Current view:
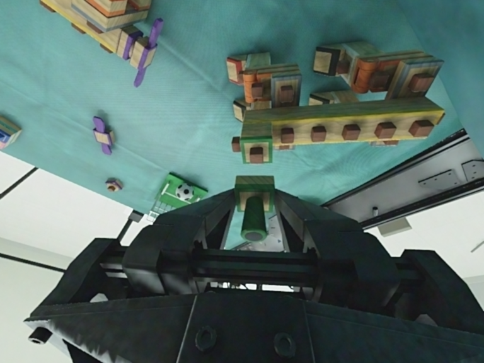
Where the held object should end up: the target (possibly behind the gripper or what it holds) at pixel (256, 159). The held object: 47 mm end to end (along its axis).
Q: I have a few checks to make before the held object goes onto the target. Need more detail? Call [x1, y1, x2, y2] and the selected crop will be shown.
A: [180, 100, 300, 220]
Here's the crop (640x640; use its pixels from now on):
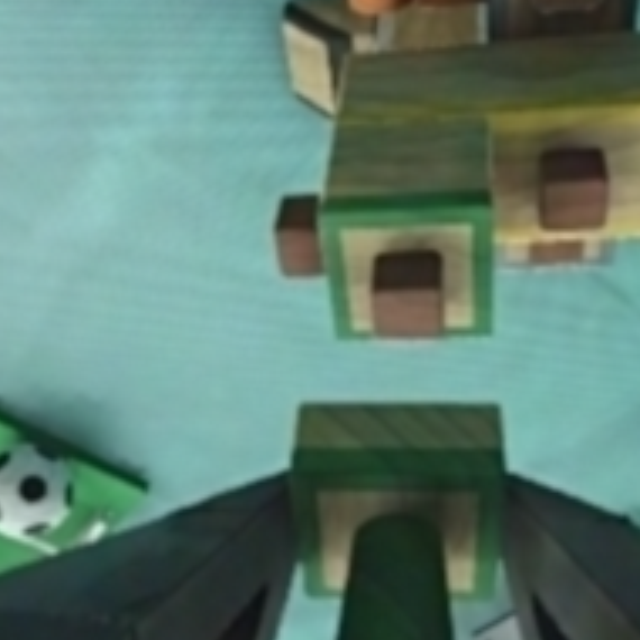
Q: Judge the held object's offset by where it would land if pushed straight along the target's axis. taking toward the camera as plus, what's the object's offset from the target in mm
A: -6.2 mm
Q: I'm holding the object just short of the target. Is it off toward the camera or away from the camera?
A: It's off away from the camera.
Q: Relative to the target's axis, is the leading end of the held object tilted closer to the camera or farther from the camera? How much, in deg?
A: 1 degree farther
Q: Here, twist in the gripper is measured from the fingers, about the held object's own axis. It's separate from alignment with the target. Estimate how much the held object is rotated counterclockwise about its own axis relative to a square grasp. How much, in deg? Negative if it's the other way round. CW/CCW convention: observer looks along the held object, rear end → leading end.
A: 0
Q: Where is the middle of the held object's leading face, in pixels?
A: [399, 467]
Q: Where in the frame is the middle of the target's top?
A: [407, 318]
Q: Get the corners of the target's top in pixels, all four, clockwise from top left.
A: [368, 291], [441, 288], [443, 343], [375, 345]
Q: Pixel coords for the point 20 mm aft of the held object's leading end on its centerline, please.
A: [397, 565]
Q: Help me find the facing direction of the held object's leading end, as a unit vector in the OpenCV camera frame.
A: [0.07, -0.71, 0.71]
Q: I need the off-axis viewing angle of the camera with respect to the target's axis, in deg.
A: 39
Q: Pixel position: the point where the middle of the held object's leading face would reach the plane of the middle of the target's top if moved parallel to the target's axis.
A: [406, 344]
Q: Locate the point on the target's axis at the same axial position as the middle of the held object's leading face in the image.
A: [400, 441]
